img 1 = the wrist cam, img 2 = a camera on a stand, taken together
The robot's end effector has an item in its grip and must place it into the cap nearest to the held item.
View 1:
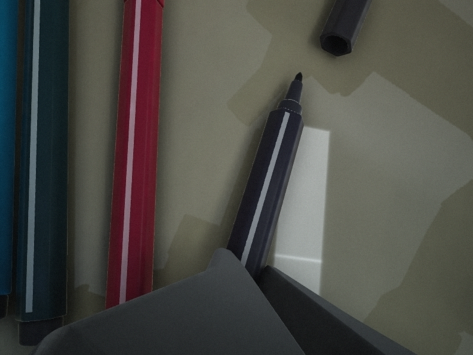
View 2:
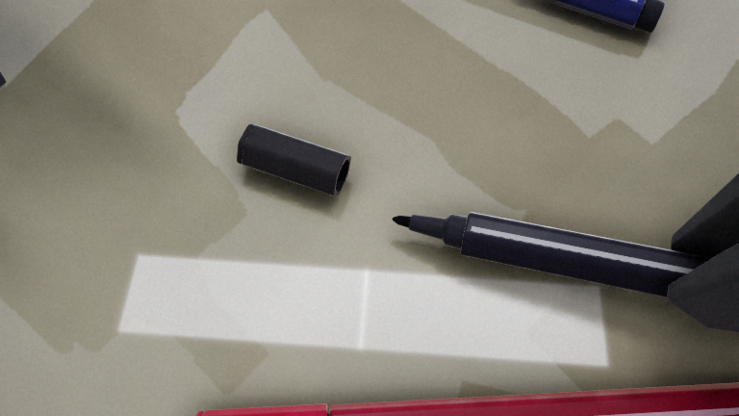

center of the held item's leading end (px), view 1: (300,72)
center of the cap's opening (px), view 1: (335,44)
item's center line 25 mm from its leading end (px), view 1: (280,139)
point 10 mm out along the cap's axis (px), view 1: (325,69)
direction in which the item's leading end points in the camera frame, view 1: [0.29, -0.88, 0.38]
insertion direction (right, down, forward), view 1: [0.40, -0.87, 0.29]
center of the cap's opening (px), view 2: (342,175)
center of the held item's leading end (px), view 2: (392,218)
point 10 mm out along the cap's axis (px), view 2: (380,188)
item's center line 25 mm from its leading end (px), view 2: (497,239)
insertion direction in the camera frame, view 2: [-0.93, -0.32, 0.18]
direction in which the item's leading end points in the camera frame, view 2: [-0.96, -0.19, 0.22]
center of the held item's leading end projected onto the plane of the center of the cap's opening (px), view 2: (331,197)
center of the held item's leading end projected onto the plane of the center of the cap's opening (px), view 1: (317,34)
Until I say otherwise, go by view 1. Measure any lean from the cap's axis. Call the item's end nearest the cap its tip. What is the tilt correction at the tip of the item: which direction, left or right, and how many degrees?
Right, 6°
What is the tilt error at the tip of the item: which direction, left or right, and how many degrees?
Left, 6°
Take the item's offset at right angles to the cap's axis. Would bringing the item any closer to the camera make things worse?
Yes
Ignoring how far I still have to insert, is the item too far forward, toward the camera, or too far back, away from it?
It's too far forward.
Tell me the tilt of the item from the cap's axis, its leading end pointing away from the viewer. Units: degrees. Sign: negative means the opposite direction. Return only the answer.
5
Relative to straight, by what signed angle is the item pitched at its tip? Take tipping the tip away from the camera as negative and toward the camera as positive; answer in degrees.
-5°
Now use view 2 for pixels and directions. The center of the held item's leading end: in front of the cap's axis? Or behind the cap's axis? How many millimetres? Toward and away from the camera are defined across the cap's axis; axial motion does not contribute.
in front, 3.5 mm
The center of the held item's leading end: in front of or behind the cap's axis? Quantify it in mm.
in front, 3.5 mm
